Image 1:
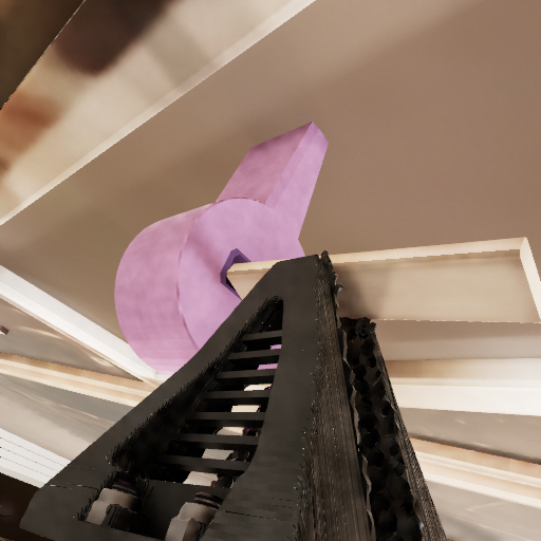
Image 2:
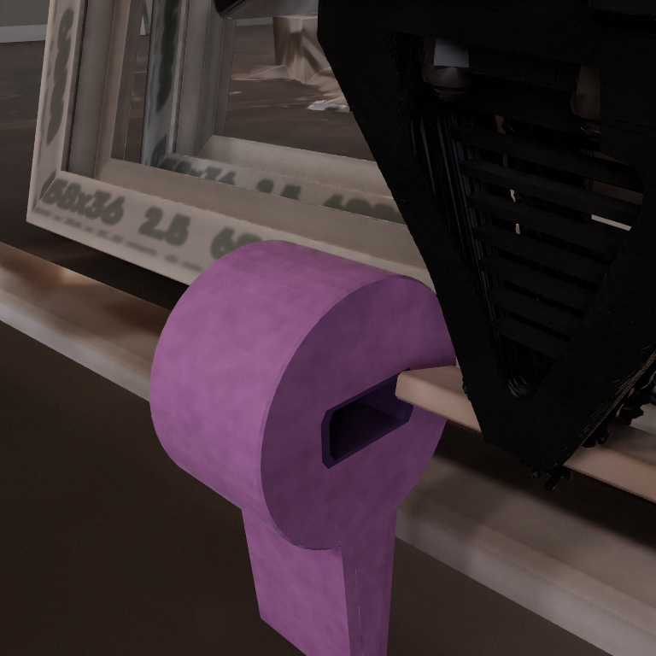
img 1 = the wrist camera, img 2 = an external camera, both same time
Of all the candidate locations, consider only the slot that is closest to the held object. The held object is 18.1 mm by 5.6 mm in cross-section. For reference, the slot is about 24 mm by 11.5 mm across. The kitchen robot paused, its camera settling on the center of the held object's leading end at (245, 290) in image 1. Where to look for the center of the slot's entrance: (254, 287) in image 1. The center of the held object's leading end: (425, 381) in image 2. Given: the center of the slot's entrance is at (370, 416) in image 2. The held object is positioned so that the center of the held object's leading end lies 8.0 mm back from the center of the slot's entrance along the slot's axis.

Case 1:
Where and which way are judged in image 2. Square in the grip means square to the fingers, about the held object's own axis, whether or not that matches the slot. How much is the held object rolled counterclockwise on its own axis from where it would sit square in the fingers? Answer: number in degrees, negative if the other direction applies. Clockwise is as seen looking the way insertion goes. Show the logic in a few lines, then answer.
Across its leading end, its midline runs from (423, 394) to (427, 368)
Square in the fingers, that would run from (426, 393) to (425, 369)
So it's rolled about 16° clockwise
=> -16
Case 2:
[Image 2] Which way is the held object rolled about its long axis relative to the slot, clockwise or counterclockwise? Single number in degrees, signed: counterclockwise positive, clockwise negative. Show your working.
Across its leading end, its midline runs from (423, 394) to (427, 368)
Matched to the slot, that would run from (425, 393) to (425, 369)
So it's rolled about 15° clockwise
=> -15
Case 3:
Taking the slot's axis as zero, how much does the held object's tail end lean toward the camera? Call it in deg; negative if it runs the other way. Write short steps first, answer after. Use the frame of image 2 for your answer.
Leading end at (425, 381)
30 mm back along its center line: (553, 428)
If it were straight, that would be at (556, 434)
The difference has a component of 4.3 px toward the camera
At about 2.31 px/mm, that's 4.3 / 2.31 = 1.9 mm
Its tail end leans asin(1.9 / 30) = 4° that way, so its leading end points away from the camera
=> 4
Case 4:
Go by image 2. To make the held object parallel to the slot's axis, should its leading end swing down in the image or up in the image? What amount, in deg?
up, 1°
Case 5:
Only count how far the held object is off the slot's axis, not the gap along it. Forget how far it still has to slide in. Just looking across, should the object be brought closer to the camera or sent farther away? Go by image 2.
closer
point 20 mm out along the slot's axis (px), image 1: (299, 281)
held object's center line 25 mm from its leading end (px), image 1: (308, 288)
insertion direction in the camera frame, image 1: [-0.71, 0.12, 0.69]
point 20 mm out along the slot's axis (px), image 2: (446, 452)
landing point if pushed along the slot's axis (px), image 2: (396, 369)
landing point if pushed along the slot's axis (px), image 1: (228, 293)
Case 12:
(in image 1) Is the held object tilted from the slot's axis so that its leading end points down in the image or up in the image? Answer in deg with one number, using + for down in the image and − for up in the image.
-4
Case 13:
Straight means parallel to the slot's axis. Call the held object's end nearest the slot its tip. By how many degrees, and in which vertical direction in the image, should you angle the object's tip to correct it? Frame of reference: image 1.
4° down
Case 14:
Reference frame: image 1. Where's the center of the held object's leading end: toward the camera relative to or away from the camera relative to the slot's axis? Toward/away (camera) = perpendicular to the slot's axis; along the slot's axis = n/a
toward
